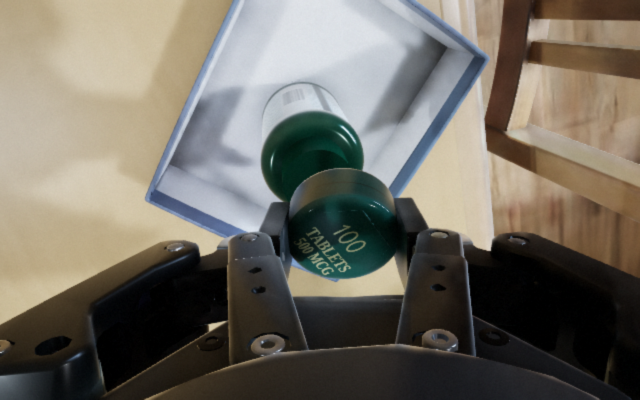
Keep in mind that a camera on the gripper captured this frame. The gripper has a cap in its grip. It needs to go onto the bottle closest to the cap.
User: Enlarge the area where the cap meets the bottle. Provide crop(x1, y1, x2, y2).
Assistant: crop(260, 80, 440, 260)
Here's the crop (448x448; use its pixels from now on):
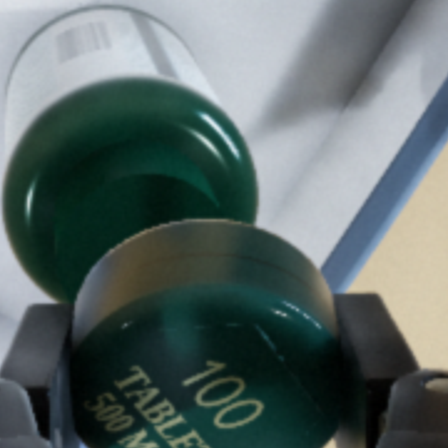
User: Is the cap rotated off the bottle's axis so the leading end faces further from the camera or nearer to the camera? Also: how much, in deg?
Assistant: nearer, 11 degrees
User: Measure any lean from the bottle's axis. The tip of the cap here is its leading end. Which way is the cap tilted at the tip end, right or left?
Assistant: Right
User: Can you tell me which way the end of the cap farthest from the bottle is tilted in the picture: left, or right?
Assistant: Left
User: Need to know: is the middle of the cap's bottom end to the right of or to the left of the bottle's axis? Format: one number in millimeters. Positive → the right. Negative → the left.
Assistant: +5.9
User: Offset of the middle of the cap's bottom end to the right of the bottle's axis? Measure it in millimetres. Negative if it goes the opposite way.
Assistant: +5.9
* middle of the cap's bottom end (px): (203, 324)
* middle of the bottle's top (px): (145, 258)
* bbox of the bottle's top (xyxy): [57, 173, 233, 337]
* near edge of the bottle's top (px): (120, 177)
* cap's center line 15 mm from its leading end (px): (206, 392)
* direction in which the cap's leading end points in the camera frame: [0.01, -0.62, 0.78]
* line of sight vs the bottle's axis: 24 degrees
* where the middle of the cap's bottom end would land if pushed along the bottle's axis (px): (178, 251)
